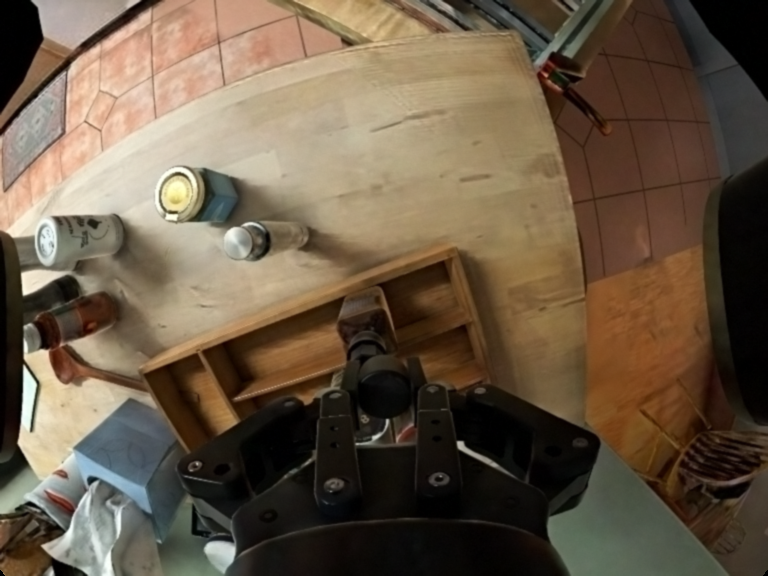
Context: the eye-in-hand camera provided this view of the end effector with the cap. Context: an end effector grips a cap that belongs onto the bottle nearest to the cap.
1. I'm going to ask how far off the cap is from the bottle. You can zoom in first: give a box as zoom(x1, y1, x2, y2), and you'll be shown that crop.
zoom(320, 330, 450, 460)
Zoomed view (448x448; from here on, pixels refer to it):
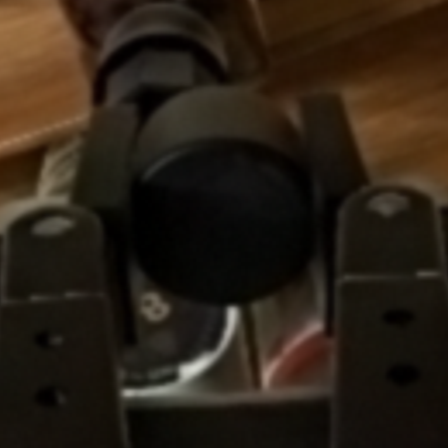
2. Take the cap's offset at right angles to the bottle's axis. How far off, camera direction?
4 mm too close to the camera.
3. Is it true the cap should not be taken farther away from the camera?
No
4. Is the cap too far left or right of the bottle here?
right
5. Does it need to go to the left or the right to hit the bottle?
left
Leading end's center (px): (219, 162)
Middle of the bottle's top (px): (162, 139)
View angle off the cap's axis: 26°
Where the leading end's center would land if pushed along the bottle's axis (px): (215, 117)
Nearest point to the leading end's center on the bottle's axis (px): (162, 187)
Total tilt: 1°
